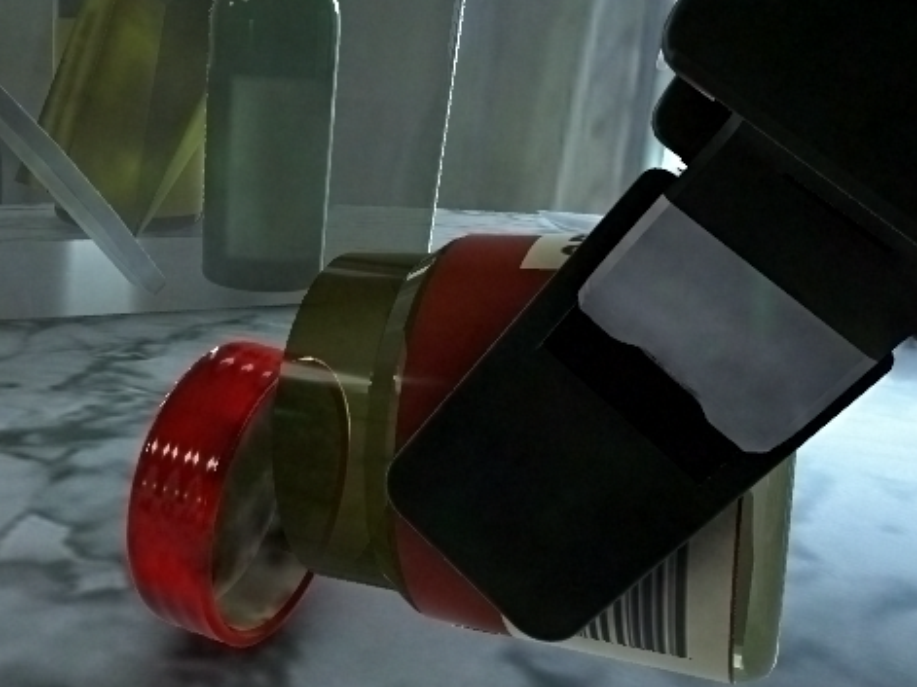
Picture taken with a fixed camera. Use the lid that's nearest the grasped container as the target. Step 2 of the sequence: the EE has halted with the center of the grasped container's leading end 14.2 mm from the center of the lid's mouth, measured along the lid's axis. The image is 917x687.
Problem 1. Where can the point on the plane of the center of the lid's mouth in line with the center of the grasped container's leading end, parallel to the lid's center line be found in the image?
(251, 390)
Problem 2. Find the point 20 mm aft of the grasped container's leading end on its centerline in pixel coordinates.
(509, 430)
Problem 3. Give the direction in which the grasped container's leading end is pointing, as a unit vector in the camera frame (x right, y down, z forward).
[-0.86, -0.07, 0.50]
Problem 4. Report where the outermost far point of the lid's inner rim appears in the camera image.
(337, 511)
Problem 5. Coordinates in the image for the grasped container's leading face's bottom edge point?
(324, 576)
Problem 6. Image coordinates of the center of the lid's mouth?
(286, 502)
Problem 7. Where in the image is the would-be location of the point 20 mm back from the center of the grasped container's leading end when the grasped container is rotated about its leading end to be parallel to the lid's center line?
(506, 451)
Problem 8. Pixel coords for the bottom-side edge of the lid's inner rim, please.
(250, 638)
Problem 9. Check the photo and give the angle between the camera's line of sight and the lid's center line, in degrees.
65°
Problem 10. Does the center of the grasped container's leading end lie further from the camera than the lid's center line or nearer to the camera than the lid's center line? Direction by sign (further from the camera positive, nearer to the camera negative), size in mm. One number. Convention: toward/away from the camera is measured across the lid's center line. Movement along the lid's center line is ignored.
-19
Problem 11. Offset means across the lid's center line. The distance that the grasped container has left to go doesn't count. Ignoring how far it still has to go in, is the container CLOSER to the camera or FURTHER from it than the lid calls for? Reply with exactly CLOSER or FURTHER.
CLOSER
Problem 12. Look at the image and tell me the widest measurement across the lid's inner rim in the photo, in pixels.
278 px
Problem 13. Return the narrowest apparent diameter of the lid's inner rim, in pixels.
116 px
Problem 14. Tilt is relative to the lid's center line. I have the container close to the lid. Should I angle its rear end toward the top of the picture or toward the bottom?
Bottom
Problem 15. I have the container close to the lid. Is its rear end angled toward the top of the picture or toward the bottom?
Top
